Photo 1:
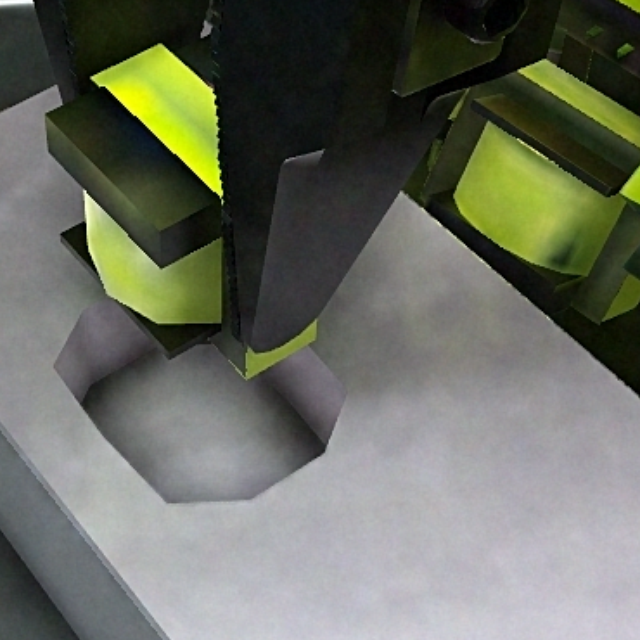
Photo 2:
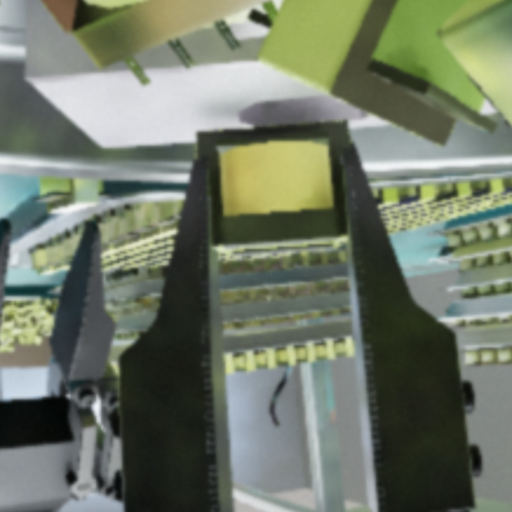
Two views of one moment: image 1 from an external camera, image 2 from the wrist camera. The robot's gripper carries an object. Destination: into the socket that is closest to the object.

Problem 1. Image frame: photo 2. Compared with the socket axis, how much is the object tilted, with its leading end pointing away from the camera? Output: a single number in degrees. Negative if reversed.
1
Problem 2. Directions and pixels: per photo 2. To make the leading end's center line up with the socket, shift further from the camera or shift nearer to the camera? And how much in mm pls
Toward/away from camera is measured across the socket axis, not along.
5.3 mm further
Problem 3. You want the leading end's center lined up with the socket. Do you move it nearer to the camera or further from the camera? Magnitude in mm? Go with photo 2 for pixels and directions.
5.3 mm further
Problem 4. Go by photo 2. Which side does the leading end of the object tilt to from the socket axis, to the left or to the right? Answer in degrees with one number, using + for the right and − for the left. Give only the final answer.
1
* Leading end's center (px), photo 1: [198, 274]
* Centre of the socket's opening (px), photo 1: [198, 378]
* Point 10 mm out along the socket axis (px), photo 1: [196, 307]
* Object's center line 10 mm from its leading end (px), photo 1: [197, 197]
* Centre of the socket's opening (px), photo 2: [313, 111]
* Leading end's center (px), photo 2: [272, 131]
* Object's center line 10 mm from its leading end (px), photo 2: [277, 191]
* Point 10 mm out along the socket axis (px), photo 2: [319, 169]
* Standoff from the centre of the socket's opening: 3.9 mm
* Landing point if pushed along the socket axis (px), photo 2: [270, 107]
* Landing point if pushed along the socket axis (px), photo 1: [198, 302]
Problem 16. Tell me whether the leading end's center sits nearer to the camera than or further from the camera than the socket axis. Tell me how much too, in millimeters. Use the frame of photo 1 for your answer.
8.8 mm further
